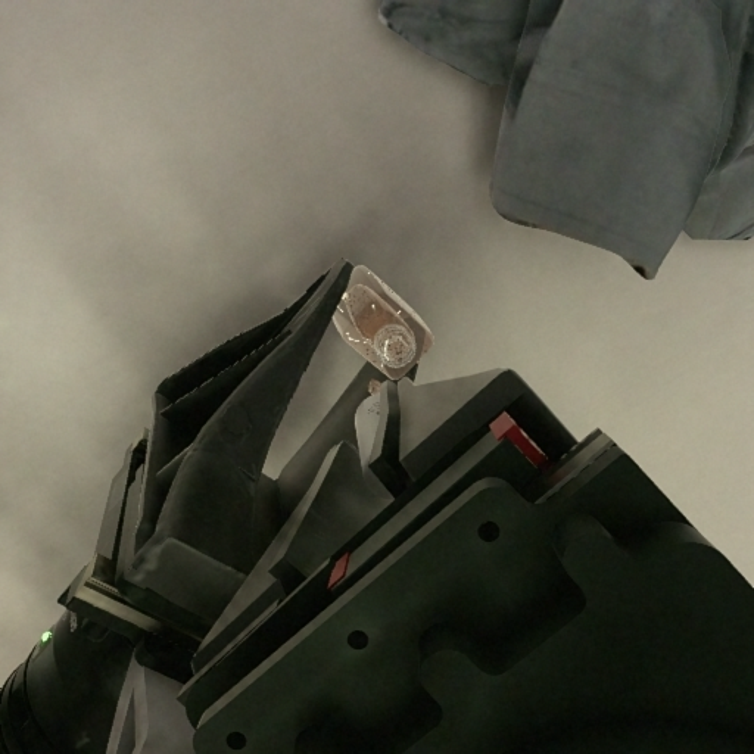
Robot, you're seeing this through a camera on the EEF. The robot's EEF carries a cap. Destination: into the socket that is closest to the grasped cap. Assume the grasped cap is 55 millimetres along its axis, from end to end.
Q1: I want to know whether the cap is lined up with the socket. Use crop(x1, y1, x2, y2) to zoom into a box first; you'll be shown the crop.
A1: crop(330, 310, 480, 460)
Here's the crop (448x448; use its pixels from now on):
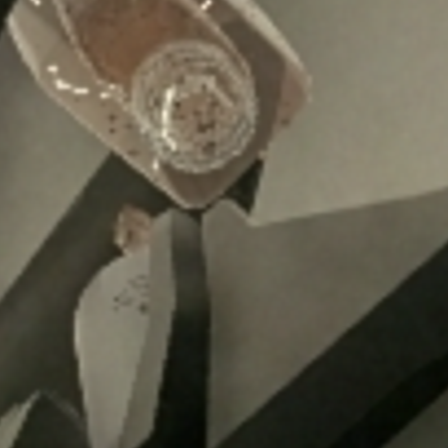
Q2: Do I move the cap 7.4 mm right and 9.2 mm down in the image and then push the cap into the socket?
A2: Not yet. That move goes the wrong way. Tilt the cap's tail end 7° right and 3° down in the image, pivoting on its leading end. Shift the cap 7.4 mm right and 9.2 mm up in the image. Then guide it straight in.
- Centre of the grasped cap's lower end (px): x=131, y=219
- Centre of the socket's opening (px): x=202, y=121
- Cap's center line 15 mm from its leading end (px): x=145, y=277
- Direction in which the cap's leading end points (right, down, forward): [-0.09, -0.35, 0.93]
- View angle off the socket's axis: 25°
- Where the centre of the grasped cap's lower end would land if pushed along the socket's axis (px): x=129, y=215
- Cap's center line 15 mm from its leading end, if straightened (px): x=166, y=283
